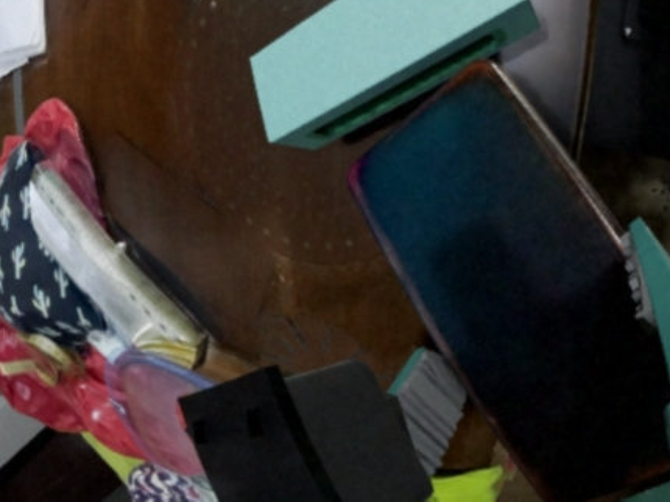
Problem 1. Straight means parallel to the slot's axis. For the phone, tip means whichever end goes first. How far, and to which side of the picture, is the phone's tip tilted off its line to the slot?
9.0° to the left

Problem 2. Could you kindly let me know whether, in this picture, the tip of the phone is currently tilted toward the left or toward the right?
The tip is tilted toward the left.

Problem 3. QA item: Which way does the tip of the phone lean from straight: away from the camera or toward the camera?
The tip leans 5.4° away from the camera.

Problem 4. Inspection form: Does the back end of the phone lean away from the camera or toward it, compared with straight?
The back end leans 5.4° toward the camera.

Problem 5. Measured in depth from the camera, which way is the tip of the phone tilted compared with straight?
Away from the camera

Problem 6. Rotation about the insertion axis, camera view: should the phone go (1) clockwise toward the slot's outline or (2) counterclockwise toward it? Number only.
1

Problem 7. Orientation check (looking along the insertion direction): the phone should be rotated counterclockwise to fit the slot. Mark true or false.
False

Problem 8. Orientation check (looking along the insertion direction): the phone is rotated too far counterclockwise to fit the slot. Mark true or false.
True
